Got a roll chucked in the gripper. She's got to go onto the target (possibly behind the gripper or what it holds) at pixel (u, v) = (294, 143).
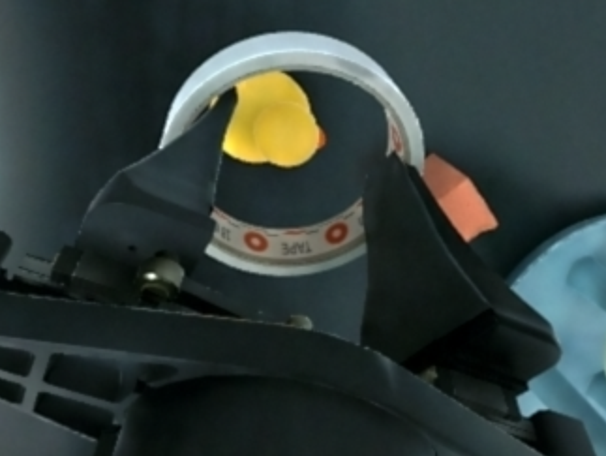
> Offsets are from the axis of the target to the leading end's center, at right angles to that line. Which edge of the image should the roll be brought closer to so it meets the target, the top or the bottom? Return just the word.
bottom
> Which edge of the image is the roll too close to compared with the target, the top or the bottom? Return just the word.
top
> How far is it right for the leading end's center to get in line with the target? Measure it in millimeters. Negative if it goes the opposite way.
7.3
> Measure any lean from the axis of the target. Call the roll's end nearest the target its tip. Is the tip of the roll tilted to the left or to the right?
The tip is tilted to the right.
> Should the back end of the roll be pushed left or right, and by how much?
Right, 8°
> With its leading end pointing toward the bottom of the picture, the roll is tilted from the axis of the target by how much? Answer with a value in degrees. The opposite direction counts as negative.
-11
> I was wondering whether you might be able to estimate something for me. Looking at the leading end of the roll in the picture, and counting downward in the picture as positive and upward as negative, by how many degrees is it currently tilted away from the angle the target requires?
-11°
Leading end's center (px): (287, 147)
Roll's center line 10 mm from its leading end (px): (290, 163)
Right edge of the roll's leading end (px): (405, 148)
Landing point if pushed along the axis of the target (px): (277, 132)
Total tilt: 13 deg
